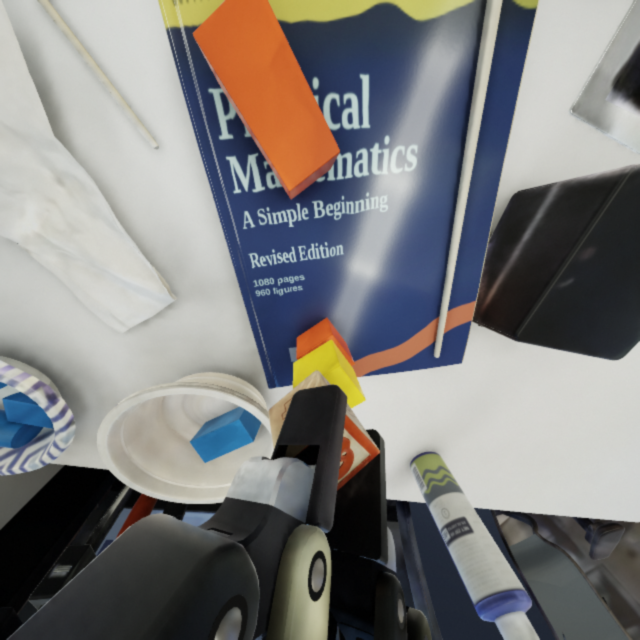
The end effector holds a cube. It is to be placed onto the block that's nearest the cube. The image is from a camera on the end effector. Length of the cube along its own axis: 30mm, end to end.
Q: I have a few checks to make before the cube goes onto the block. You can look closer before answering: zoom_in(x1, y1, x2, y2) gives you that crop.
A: zoom_in(230, 330, 410, 510)
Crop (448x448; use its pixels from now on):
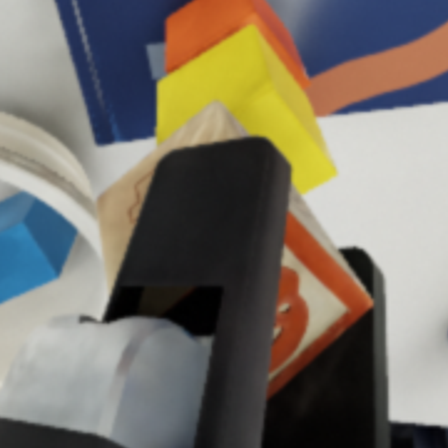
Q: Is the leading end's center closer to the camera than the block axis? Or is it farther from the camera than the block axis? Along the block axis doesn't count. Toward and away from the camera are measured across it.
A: closer
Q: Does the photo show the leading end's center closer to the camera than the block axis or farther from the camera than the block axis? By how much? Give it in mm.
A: closer, 6 mm
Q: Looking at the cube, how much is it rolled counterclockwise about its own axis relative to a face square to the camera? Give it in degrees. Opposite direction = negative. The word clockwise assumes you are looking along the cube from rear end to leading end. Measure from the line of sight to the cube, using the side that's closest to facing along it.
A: +18
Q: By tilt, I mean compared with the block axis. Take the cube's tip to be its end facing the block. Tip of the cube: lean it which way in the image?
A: Right
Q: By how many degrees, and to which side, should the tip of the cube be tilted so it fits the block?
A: 14° to the right
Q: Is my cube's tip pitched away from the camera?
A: Yes.
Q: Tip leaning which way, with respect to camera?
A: Away from the camera.
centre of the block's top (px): [250, 169]
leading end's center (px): [199, 189]
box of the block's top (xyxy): [153, 90, 341, 238]
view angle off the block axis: 45°
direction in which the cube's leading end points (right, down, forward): [-0.32, -0.29, 0.90]
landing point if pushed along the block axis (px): [197, 156]
